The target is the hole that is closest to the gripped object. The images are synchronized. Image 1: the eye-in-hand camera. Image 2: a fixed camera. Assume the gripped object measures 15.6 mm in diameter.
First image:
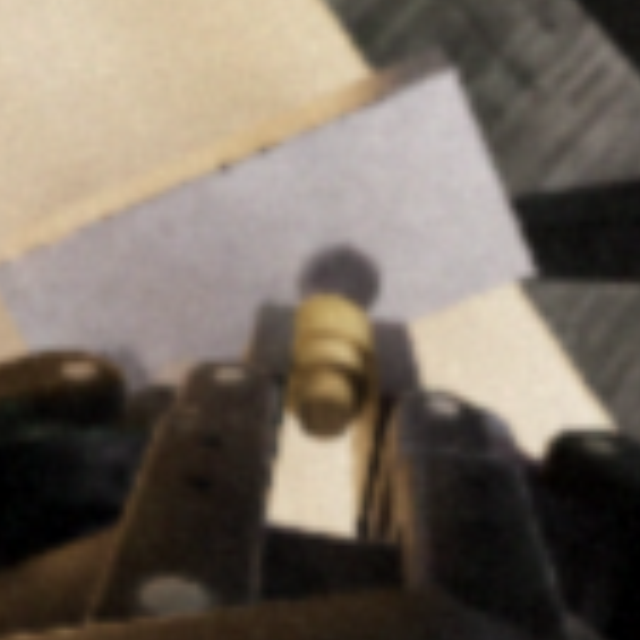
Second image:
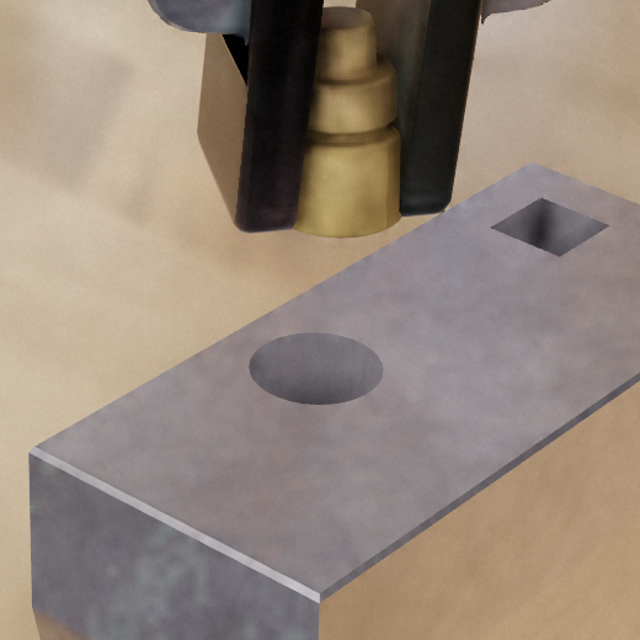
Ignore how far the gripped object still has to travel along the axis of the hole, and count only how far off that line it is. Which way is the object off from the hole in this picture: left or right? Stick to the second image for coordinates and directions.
right
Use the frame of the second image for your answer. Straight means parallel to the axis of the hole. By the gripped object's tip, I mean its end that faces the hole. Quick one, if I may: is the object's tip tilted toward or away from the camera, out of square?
Toward
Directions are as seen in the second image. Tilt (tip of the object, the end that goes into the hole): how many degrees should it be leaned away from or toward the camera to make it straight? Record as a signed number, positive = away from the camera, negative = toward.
5°
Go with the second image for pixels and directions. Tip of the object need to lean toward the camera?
No
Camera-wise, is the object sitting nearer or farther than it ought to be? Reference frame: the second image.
farther
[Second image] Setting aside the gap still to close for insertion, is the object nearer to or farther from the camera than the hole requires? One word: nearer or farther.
farther
